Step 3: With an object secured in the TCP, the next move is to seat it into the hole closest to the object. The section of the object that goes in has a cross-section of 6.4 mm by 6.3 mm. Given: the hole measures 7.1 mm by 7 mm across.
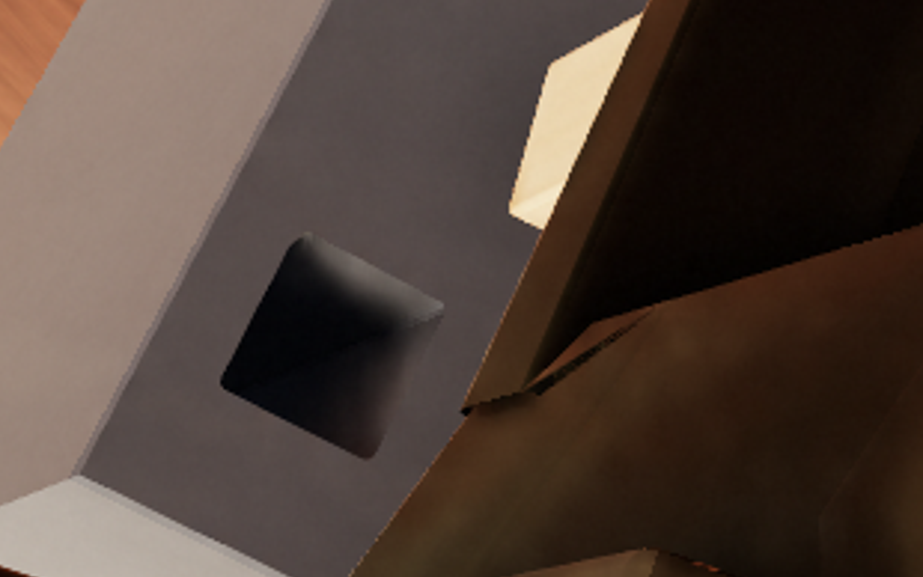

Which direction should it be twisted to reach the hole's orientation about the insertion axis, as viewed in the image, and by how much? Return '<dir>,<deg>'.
clockwise,9
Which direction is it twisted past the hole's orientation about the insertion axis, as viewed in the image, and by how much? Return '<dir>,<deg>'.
counterclockwise,9
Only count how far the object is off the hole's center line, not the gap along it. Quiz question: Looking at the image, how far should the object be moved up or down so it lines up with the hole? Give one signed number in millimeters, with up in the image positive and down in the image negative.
-2.1 mm
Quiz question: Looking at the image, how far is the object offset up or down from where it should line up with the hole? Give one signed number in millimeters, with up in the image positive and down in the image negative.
+2.1 mm
